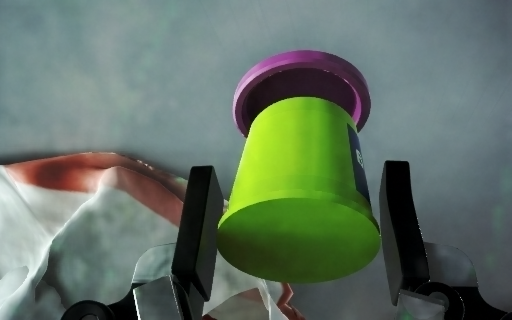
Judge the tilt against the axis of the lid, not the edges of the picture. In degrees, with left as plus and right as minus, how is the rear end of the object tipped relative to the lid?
+2°

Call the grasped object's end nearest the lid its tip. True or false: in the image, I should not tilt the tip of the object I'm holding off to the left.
False
